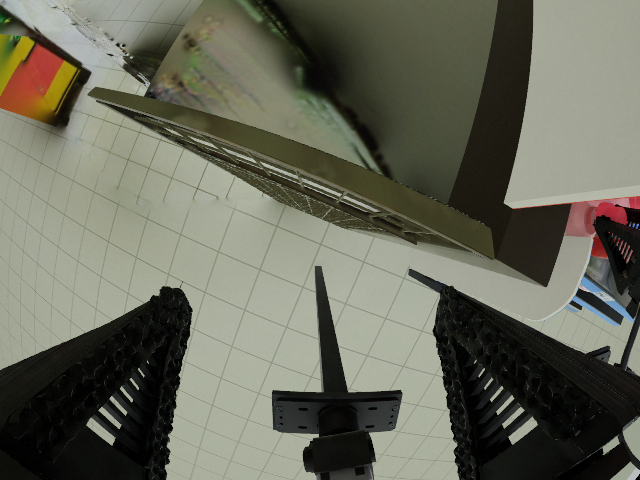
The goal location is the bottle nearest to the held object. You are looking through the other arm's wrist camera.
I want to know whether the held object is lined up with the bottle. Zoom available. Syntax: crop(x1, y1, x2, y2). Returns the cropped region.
crop(540, 170, 640, 270)
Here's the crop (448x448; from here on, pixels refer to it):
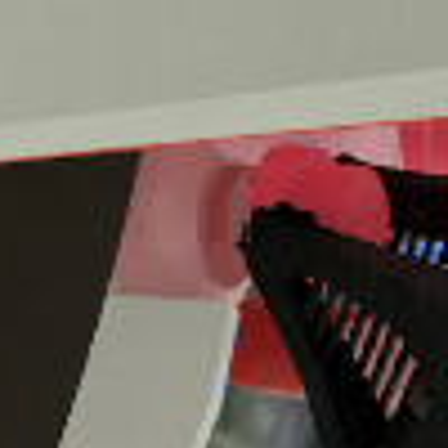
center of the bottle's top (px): (255, 222)
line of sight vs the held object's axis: 55°
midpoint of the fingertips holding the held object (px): (287, 204)
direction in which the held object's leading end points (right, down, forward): [0.04, -0.14, 0.99]
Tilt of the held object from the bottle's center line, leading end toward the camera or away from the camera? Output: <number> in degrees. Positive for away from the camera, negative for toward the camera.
4
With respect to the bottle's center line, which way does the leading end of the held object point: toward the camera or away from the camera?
away
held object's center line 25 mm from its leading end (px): (359, 227)
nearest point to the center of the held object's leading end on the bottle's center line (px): (297, 223)
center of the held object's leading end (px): (284, 217)
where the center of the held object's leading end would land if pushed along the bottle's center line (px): (241, 216)
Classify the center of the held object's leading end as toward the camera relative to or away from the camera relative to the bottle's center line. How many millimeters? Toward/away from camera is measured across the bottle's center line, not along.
Hard to tell from this view: somewhere between 10.0 mm toward and 1.0 mm away. I'd look again from closer, or from another side.
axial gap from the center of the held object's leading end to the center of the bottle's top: 14.5 mm
